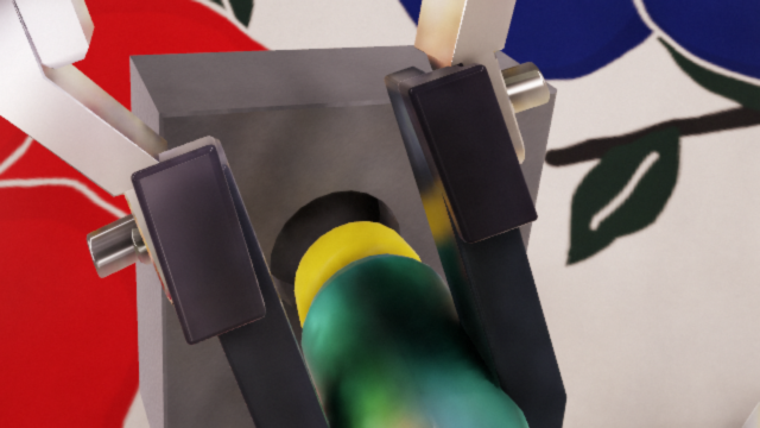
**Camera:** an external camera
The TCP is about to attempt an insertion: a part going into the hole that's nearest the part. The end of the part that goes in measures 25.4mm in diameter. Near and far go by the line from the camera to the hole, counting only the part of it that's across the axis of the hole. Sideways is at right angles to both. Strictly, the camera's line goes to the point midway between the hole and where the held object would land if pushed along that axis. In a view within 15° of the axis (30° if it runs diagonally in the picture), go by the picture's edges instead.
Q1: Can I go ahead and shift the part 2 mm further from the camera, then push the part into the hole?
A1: Not yet. Swing the part's tail end 3° to the right and 4° nearer to the camera, pivoting on its leading end. Then make that move, and slide it straight in.
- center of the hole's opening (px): (337,254)
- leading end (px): (348,268)
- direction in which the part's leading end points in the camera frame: [-0.36, -0.53, 0.77]
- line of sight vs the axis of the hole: 37°
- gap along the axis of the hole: 8 mm
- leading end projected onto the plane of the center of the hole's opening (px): (334,246)
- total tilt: 5°
